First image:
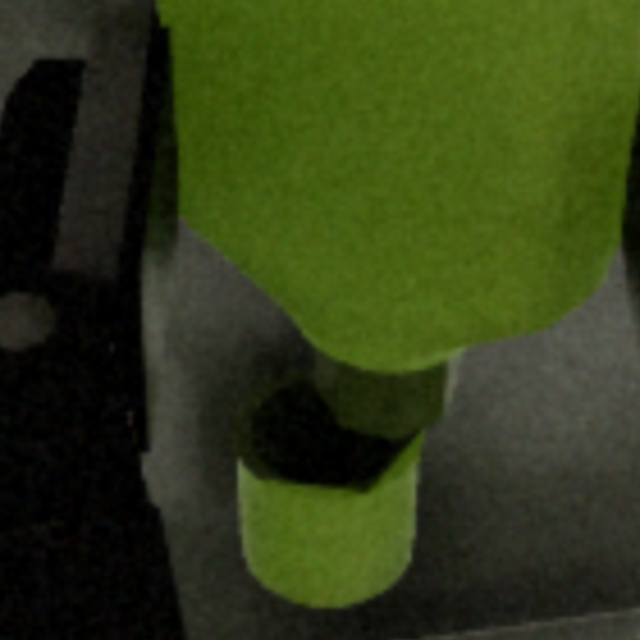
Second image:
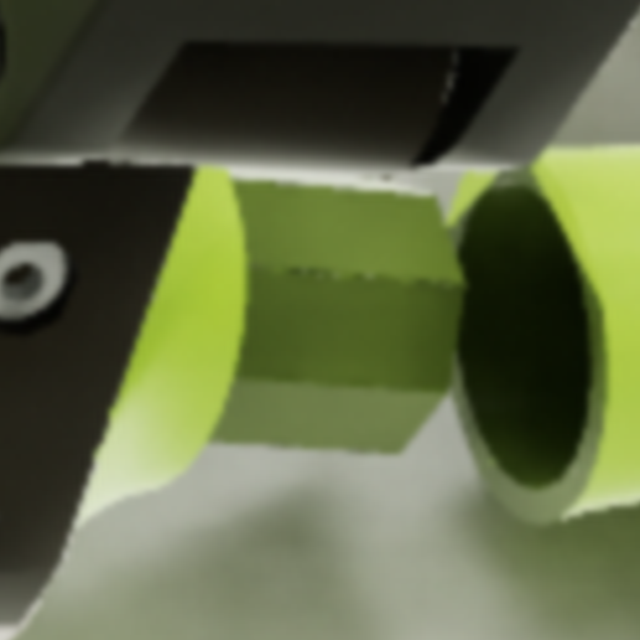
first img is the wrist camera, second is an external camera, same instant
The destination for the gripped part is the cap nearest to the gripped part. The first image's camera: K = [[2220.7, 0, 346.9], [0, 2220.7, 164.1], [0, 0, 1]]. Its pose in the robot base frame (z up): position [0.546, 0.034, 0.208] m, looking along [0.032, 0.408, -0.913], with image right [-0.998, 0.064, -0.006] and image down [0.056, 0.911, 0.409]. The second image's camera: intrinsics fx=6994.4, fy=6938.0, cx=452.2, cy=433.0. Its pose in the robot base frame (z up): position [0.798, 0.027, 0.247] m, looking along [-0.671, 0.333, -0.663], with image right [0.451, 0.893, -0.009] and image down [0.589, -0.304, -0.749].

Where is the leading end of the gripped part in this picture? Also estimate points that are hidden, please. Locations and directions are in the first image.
[386, 381]
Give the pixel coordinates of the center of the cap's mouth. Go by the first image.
[327, 430]
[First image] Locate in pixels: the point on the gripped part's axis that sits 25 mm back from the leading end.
[393, 218]
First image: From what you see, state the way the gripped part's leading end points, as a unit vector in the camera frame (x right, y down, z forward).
[-0.01, 0.68, 0.73]
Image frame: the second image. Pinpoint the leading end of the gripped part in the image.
[391, 316]
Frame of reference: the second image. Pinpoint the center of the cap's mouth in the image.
[521, 334]
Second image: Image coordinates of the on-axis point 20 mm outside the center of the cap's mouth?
[162, 372]
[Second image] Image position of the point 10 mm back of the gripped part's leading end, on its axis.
[222, 303]
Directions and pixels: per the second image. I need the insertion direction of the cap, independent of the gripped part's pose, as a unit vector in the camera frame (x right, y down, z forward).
[0.90, -0.10, 0.42]
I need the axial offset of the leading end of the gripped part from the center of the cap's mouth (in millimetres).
4.3 mm
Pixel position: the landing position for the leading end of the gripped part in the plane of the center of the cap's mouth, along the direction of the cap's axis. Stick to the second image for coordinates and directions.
[466, 309]
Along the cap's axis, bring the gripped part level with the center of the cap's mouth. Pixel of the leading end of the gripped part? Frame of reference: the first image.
[385, 412]
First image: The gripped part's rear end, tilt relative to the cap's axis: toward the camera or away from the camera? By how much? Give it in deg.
Toward, 11°
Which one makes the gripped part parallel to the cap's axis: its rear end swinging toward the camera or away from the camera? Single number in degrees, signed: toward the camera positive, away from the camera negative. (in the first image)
-11
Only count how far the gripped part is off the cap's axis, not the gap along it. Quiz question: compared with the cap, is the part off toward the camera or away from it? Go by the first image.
Away from it
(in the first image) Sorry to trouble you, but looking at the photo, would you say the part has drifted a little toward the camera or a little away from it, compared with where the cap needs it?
away
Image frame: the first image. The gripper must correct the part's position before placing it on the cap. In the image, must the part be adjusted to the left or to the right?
To the left
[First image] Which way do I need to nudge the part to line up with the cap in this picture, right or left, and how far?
Left, 5.9 mm
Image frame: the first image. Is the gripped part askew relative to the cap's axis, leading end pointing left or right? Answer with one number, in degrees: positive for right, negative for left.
-1
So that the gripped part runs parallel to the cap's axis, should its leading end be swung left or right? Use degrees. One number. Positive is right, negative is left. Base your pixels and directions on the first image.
1
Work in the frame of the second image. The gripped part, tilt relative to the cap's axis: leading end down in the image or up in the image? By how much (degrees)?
Down, 9°
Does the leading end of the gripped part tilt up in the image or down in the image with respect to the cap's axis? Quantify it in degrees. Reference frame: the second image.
Down, 9°
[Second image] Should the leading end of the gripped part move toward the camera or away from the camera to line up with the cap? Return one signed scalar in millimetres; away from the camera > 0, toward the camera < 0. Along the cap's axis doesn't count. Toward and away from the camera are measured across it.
-6.3
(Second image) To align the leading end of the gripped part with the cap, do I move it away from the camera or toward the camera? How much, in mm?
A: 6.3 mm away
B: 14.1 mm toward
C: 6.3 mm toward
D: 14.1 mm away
C
